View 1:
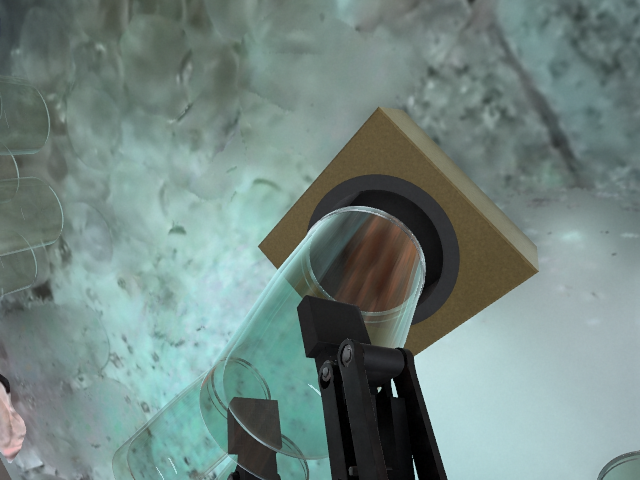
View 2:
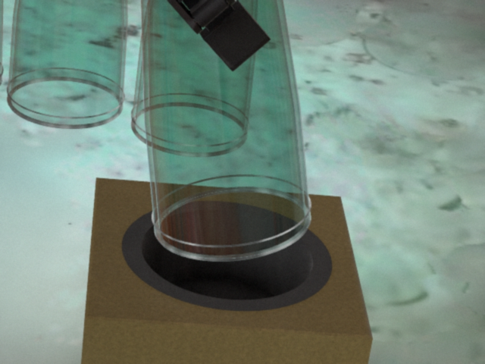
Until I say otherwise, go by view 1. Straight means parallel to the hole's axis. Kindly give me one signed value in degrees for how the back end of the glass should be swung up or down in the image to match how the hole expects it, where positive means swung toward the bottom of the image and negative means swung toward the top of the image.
-9.9°

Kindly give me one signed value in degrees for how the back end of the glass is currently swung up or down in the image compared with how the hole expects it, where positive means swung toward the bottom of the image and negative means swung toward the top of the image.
+9.9°

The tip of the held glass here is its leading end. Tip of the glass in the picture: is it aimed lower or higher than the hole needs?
higher

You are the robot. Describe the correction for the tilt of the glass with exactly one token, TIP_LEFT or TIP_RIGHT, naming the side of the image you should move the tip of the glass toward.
TIP_RIGHT

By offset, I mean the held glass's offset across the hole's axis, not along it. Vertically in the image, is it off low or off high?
Low

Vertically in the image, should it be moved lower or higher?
Higher

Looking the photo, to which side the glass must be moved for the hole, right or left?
Right

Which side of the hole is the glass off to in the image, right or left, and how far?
Left, 3 mm

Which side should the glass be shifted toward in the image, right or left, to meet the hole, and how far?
Right, 3 mm
